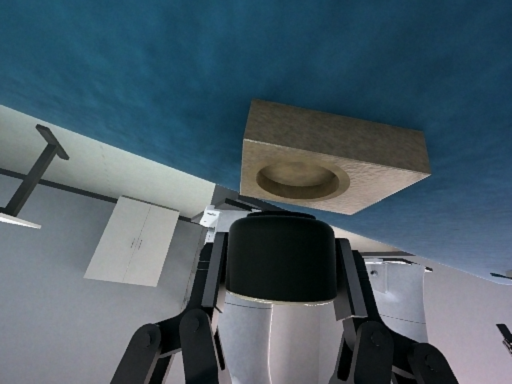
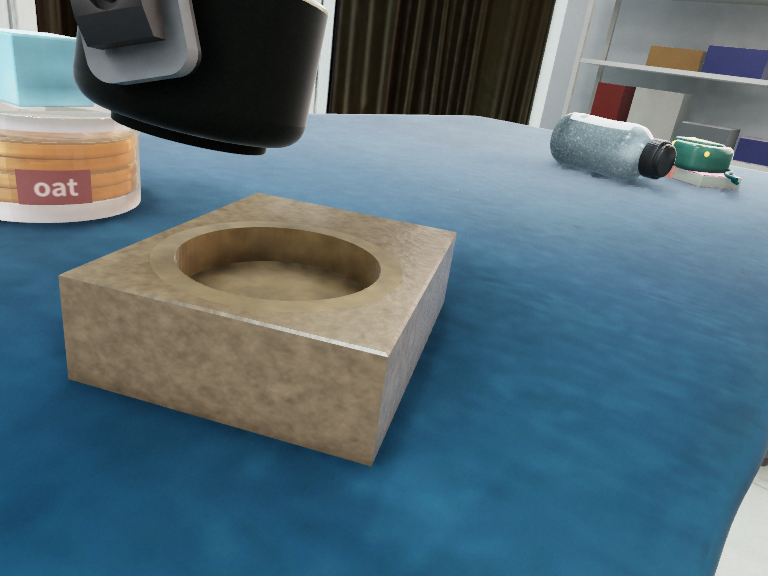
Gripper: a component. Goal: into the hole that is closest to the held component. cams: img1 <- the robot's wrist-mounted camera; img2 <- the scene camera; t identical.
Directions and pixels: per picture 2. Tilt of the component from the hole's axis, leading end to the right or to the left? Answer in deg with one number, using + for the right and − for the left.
-8.6
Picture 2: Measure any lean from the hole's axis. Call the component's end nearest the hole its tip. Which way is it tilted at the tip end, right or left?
left
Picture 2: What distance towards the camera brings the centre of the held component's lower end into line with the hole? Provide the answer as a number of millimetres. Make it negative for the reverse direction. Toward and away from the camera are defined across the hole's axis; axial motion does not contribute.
-0.8
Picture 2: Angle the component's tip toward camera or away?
away
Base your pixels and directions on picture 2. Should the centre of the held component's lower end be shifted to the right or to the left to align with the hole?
Right
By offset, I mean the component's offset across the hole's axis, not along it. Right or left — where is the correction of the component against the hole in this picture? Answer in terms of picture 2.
Right
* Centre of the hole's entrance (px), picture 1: [295, 183]
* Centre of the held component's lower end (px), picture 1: [280, 217]
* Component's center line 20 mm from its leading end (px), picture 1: [279, 252]
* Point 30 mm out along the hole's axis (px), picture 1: [292, 222]
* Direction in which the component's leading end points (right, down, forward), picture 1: [0.05, -0.96, 0.27]
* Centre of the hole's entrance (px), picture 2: [281, 258]
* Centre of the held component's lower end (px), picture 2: [191, 135]
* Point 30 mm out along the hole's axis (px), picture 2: [287, 160]
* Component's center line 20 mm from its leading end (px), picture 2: [204, 58]
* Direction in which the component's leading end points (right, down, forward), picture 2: [-0.26, 0.92, 0.30]
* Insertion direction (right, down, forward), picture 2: [-0.13, 0.91, 0.38]
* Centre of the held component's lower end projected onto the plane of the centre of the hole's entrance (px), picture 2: [191, 255]
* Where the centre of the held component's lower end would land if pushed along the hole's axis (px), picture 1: [286, 166]
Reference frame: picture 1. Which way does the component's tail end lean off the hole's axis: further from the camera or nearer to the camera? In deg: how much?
7.6° further
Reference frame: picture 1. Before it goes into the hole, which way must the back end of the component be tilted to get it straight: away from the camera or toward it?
The back end must be tilted 7.6° toward the camera.
